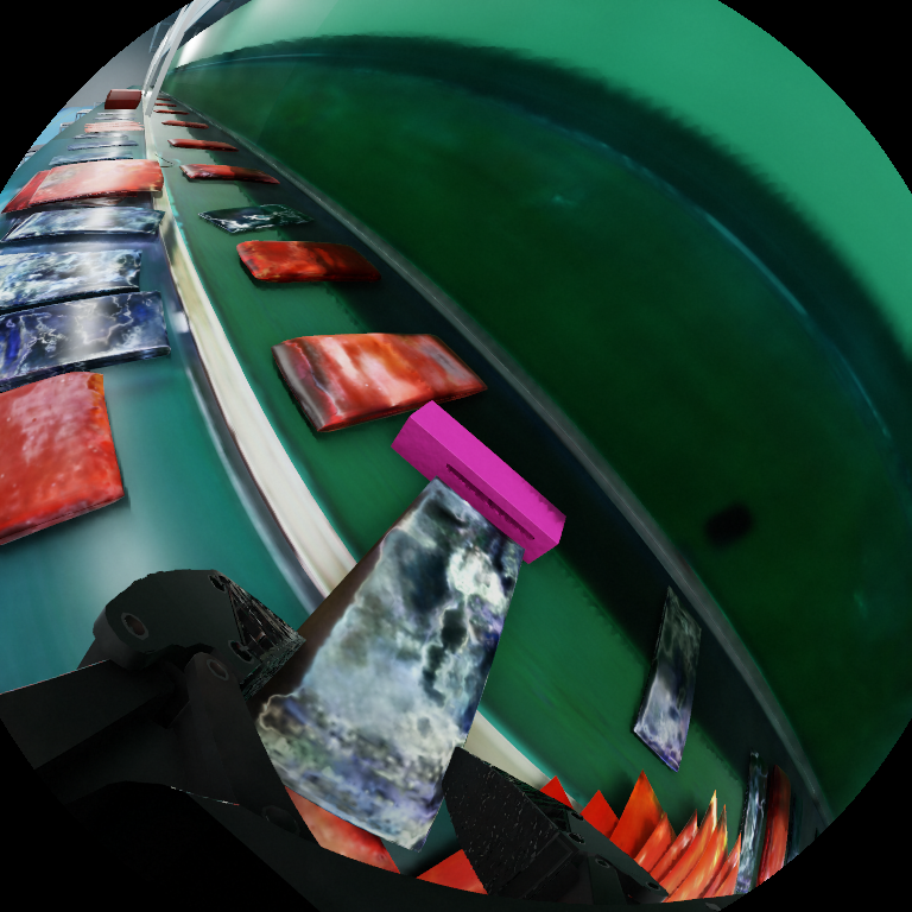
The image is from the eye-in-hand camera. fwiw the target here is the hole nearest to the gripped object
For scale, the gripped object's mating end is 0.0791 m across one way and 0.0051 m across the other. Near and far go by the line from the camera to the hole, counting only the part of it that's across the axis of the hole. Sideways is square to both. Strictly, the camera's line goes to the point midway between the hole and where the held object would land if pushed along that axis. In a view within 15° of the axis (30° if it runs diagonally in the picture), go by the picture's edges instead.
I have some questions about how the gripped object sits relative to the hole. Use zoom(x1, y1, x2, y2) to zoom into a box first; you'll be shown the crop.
zoom(200, 340, 700, 840)
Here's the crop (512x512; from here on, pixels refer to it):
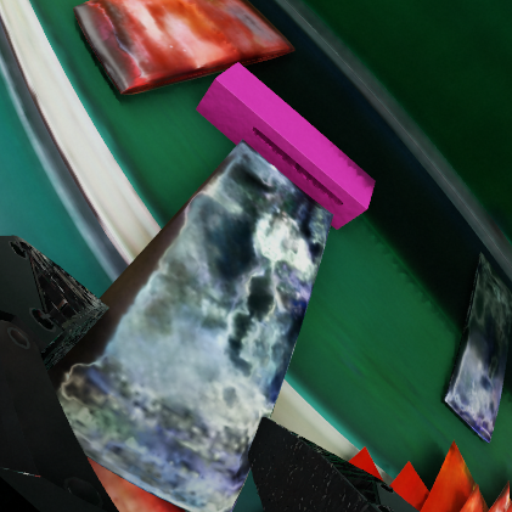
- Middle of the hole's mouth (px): (297, 167)
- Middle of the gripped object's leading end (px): (288, 178)

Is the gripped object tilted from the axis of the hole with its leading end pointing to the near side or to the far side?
Far side

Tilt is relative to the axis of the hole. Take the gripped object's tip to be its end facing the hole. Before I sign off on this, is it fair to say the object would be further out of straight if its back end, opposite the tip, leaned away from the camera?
No
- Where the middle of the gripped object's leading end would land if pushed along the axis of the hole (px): (292, 171)
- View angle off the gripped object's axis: 33°
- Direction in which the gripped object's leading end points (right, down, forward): [0.30, -0.34, 0.89]

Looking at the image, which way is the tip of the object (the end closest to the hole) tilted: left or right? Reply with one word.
left

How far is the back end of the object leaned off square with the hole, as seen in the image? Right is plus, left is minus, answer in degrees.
3°
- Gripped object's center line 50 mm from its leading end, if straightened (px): (256, 229)
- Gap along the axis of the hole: 9 mm

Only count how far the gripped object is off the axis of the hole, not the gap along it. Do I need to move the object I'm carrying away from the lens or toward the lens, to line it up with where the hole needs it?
I need to move it toward the lens.

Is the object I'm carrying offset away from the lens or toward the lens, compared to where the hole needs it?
It's offset away from the lens.
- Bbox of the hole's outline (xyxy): [252, 128, 341, 204]
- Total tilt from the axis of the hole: 10°
